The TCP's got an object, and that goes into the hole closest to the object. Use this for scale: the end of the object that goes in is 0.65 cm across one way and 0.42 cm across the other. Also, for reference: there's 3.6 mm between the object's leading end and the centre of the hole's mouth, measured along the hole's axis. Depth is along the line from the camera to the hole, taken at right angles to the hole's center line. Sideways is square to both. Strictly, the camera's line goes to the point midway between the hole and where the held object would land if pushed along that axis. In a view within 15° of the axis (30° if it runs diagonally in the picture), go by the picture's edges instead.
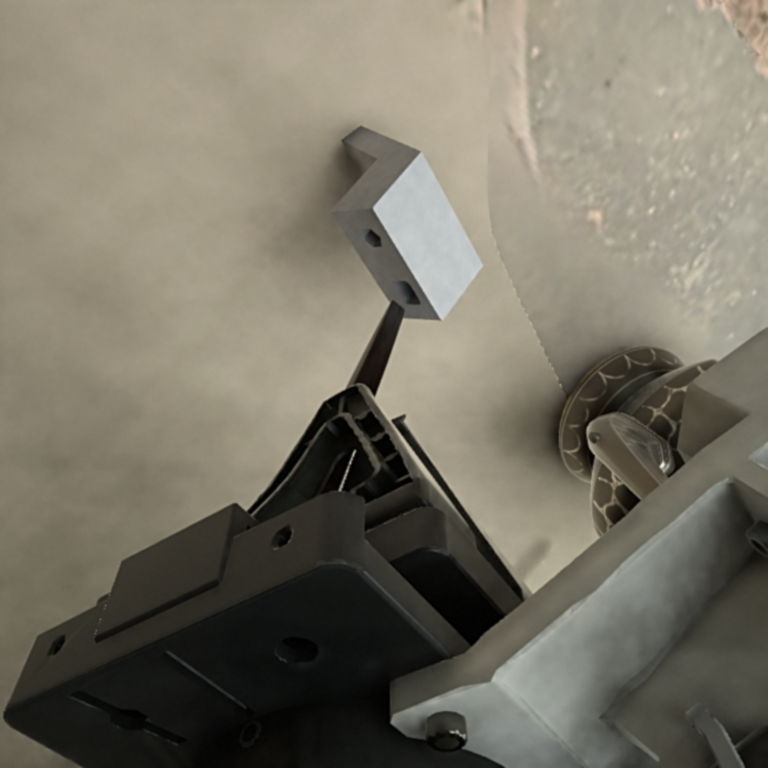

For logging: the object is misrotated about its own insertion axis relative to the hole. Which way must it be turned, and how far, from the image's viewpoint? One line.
clockwise 21 degrees
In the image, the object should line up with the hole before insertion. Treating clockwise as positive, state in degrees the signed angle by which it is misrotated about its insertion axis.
-21°
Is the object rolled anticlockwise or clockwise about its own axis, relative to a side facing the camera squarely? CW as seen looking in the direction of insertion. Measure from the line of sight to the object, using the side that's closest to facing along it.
Clockwise
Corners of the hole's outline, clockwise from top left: (390, 280), (407, 280), (422, 305), (405, 304)
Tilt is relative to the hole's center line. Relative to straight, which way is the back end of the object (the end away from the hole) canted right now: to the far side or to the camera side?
Camera side
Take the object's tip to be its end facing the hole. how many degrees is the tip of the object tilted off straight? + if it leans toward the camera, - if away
-13°
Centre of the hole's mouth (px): (406, 292)
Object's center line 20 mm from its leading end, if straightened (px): (362, 350)
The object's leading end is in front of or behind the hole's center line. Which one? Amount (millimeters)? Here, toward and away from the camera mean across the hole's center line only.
2.8 mm behind
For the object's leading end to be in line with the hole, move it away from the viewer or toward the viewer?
Toward
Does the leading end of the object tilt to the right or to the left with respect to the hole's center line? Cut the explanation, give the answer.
Left
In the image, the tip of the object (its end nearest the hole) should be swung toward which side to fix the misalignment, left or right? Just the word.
right
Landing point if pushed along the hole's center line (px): (404, 297)
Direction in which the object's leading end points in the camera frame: [0.31, -0.75, 0.59]
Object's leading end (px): (398, 305)
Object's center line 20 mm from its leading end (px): (378, 351)
